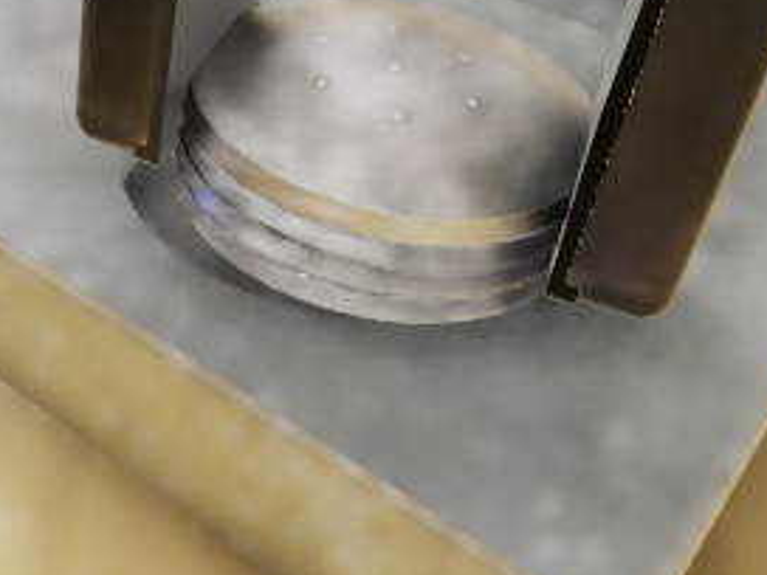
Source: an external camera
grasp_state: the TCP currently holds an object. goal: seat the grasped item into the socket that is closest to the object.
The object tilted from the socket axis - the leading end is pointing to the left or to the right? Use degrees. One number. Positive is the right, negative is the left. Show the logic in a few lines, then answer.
Leading end at [370, 185]
10 mm back along its center line: [395, 74]
If it were straight, that would be at [393, 75]
The difference has a component of 1.7 px to the right
At about 14.29 px/mm, that's 1.7 / 14.29 = 0.1 mm
Its back end leans asin(0.1 / 10) = 1° that way, so its leading end points to the left
=> -1

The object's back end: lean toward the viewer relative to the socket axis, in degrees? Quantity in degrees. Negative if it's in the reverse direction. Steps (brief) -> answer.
If it were straight, the object would be seen about 54° from end-on
It's seen about 55° from end-on
Its back end leans 55 - 54 = 1° away from the viewer, so its leading end points toward the viewer
=> -1

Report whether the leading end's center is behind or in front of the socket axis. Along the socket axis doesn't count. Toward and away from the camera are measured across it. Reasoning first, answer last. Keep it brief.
Leading end at [370, 185], socket at [333, 166]
Gap along the axis ≈ 4.0 mm
Pushed straight in, it lands at [361, 225]
Its miss has a component of 51.7 px toward the viewer
Scale that way ≈ 7.33 px/mm
Offset = 51.7 / 7.33 = 7.1 mm
=> in front
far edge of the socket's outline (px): [357, 59]
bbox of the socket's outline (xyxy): [119, 54, 557, 315]
